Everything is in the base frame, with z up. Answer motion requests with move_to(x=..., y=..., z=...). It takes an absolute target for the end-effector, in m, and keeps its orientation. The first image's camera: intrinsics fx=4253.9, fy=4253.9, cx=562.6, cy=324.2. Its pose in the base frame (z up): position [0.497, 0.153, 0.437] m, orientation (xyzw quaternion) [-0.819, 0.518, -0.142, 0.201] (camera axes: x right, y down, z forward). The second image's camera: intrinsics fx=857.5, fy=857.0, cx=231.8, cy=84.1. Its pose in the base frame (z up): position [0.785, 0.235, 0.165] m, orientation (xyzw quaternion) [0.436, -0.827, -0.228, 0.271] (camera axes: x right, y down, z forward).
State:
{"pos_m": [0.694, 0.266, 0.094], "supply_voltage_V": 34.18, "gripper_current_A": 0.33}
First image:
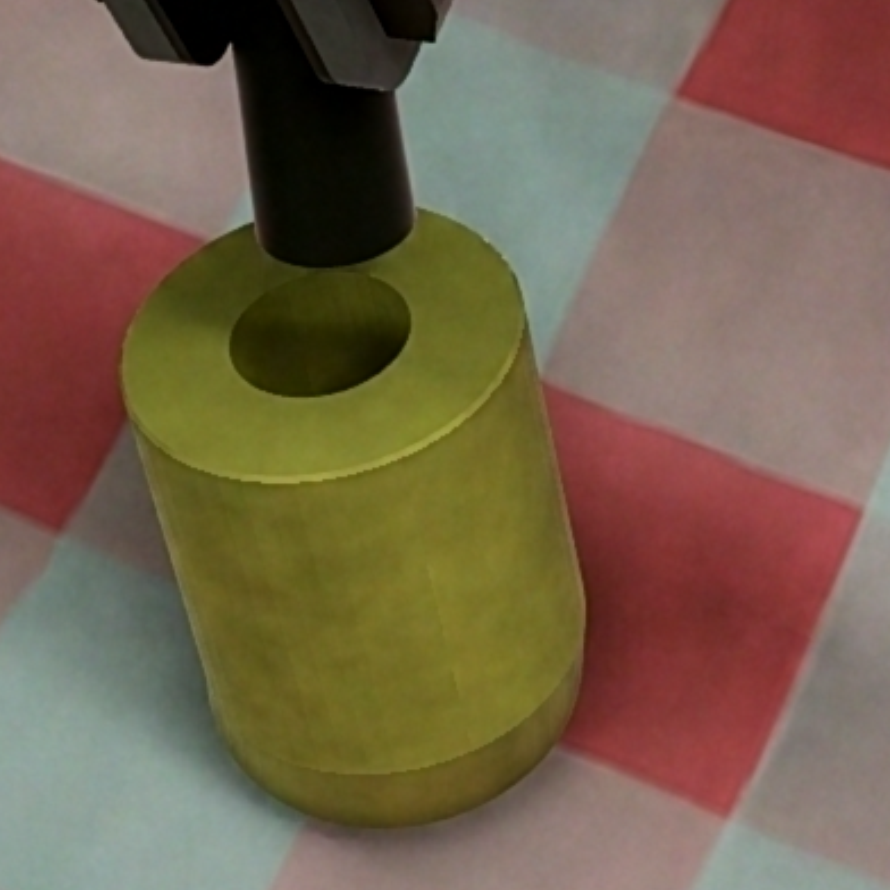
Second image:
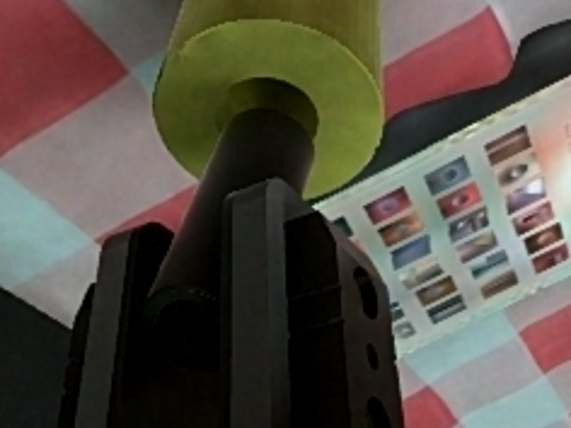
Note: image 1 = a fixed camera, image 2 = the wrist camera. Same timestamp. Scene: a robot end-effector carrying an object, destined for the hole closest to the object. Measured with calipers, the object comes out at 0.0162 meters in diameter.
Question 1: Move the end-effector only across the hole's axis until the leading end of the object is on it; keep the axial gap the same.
move_to(x=0.691, y=0.269, z=0.094)
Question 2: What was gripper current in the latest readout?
0.33 A
